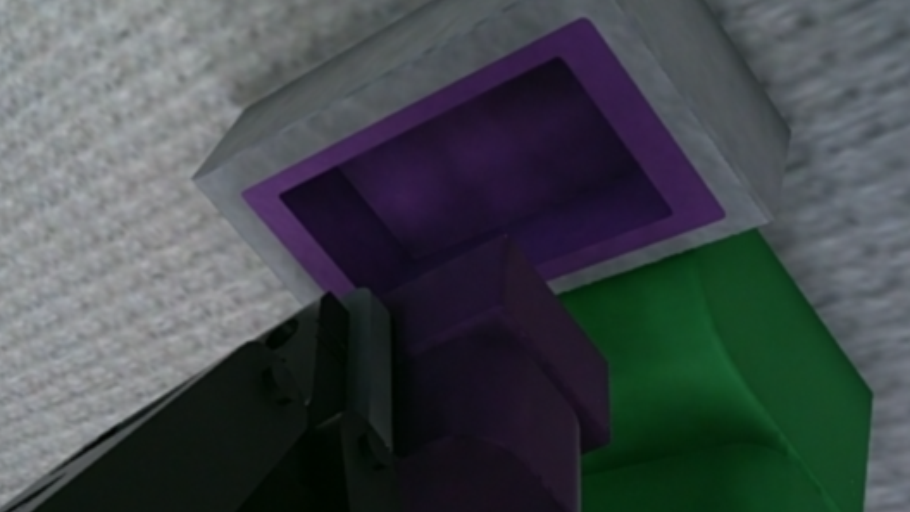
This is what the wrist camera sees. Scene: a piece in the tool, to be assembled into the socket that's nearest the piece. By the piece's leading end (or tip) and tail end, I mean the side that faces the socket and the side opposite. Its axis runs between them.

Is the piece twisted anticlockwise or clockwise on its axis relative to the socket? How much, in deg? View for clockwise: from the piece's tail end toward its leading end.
Clockwise, 2 degrees
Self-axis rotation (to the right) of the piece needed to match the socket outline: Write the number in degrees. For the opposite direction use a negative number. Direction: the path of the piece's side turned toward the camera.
-2
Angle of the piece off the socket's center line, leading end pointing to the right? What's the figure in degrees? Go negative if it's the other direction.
-10
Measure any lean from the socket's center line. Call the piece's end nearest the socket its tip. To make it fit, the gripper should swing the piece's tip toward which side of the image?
Right
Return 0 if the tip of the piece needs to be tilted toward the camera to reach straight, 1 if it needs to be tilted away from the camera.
0
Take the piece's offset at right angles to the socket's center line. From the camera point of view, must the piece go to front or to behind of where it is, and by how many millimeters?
To front, 15 mm
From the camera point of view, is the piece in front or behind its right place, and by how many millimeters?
Behind, 15 mm
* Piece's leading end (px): (400, 375)
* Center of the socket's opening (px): (460, 204)
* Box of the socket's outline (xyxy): [276, 54, 675, 320]
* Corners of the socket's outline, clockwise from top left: (276, 194), (559, 54), (675, 215), (383, 320)
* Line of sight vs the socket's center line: 42 degrees
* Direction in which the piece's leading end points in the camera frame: [0.17, -0.55, 0.82]
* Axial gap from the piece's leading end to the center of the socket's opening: 29 mm
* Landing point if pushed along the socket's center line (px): (451, 268)
